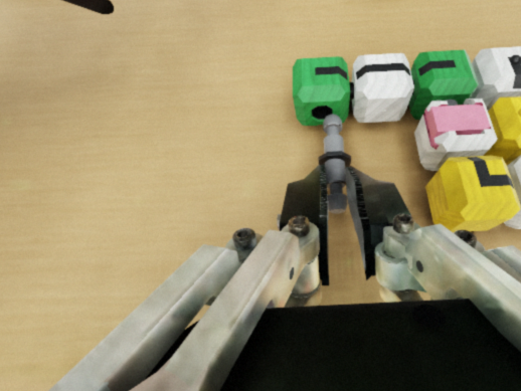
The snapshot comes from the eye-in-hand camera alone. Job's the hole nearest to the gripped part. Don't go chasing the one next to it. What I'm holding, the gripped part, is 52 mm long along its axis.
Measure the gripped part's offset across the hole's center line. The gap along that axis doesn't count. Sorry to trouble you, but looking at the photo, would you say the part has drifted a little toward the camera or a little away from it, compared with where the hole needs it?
away

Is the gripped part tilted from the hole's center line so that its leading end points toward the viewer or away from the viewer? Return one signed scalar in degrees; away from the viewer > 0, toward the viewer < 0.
0.9

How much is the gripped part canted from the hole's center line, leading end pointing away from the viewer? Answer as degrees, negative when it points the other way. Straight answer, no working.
0.9

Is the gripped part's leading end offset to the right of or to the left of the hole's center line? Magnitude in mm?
Right, 5.1 mm

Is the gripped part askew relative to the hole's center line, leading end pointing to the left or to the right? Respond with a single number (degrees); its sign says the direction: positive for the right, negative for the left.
0.5

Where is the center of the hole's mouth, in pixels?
(322, 113)

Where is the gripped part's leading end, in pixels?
(332, 118)

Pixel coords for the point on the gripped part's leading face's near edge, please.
(332, 112)

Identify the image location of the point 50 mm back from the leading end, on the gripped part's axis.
(337, 207)

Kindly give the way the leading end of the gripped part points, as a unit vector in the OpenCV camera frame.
[-0.03, -0.93, 0.38]

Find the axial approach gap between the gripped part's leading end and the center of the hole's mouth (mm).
1.3 mm

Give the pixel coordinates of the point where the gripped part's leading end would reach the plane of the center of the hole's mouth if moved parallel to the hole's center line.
(332, 116)
